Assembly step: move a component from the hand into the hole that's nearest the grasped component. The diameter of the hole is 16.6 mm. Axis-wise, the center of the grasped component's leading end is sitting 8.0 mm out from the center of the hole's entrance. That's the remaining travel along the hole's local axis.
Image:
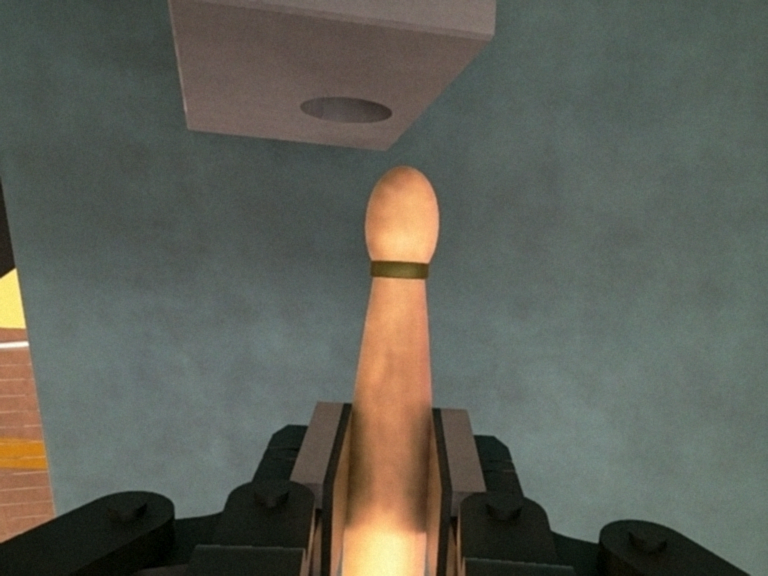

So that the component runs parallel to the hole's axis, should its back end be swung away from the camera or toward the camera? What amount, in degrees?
3.8° toward

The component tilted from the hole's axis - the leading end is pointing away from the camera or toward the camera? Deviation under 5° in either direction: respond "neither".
neither

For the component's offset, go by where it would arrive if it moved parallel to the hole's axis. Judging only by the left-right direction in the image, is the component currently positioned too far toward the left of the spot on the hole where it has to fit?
No

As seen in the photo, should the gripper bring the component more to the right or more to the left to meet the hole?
It should bring it more to the left.

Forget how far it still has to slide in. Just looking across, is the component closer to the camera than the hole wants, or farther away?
farther away

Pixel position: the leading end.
[405, 166]

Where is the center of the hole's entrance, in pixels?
[346, 110]

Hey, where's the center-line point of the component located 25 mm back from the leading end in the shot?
[397, 299]

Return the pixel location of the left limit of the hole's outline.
[299, 107]

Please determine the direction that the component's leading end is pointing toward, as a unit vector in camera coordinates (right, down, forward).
[0.06, -1.00, -0.01]

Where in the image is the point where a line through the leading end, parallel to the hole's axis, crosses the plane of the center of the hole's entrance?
[407, 124]

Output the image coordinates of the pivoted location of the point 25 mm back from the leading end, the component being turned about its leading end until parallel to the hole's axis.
[397, 299]
